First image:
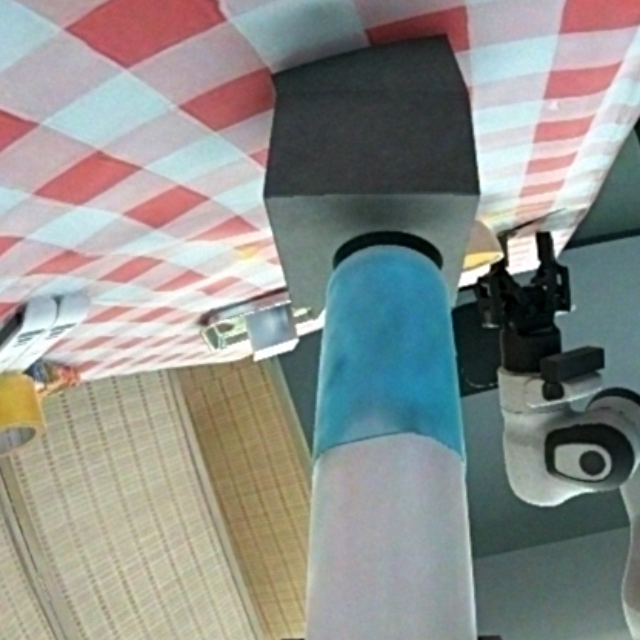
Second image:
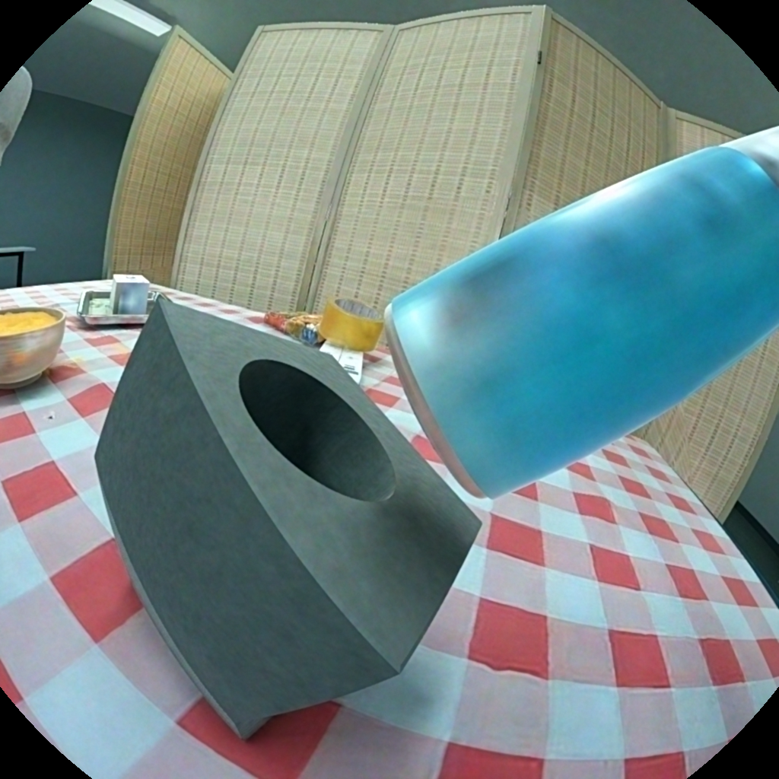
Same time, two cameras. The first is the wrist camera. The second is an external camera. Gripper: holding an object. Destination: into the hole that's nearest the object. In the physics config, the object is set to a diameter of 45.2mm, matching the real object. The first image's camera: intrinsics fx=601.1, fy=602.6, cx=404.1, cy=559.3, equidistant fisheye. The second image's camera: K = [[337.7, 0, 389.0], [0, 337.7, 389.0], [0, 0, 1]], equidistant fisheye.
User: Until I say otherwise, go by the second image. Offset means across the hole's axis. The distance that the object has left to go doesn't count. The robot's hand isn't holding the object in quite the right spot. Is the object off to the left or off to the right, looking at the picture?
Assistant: It's off to the right.
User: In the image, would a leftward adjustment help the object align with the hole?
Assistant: Yes
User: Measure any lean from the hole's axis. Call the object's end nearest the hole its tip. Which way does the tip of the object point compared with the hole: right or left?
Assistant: Left
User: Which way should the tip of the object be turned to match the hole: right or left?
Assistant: Right
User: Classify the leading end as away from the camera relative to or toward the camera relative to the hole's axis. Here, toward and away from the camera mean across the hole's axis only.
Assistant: Toward
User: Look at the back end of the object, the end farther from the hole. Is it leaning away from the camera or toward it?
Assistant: Toward it
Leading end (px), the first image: [387, 288]
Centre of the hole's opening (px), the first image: [387, 263]
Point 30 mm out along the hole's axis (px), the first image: [388, 325]
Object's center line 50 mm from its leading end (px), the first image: [387, 385]
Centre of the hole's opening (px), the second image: [323, 423]
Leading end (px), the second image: [434, 402]
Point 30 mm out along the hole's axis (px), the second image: [409, 327]
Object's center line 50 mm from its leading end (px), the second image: [640, 294]
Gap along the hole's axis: 22 mm
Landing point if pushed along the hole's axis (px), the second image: [364, 473]
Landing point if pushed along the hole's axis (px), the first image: [386, 241]
